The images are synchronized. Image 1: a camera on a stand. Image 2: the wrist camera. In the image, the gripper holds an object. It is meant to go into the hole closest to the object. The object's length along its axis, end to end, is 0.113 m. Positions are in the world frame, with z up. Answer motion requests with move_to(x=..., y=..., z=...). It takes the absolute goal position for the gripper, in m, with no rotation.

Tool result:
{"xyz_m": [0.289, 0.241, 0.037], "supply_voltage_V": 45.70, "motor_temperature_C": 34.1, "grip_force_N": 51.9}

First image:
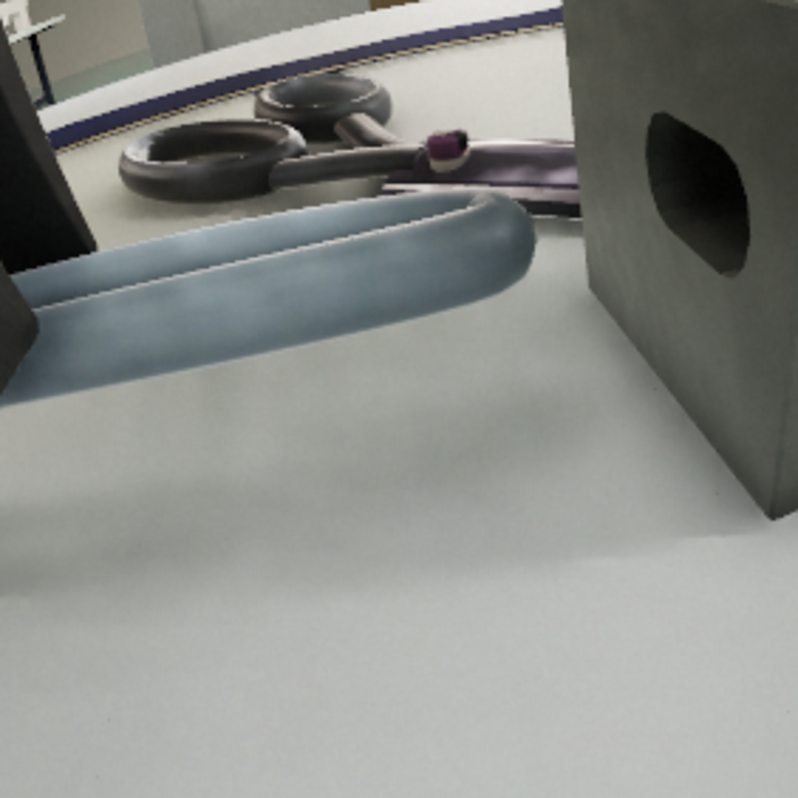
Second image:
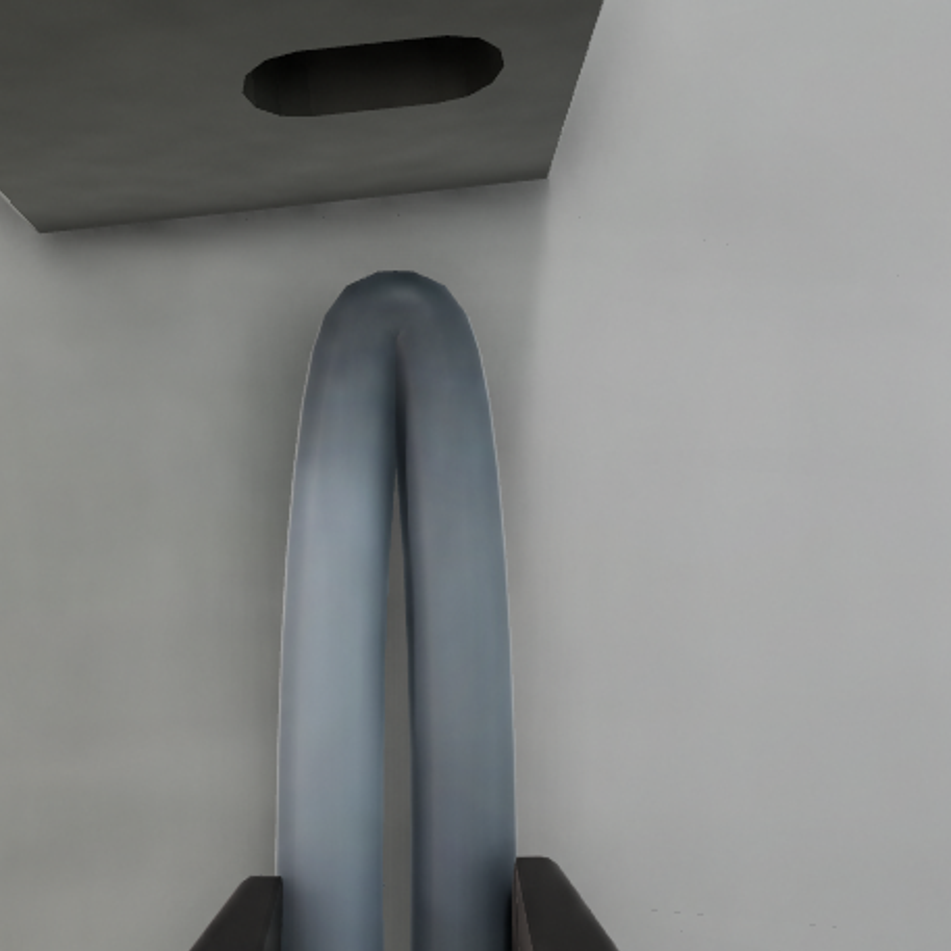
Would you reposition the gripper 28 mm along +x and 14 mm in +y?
move_to(x=0.317, y=0.255, z=0.037)
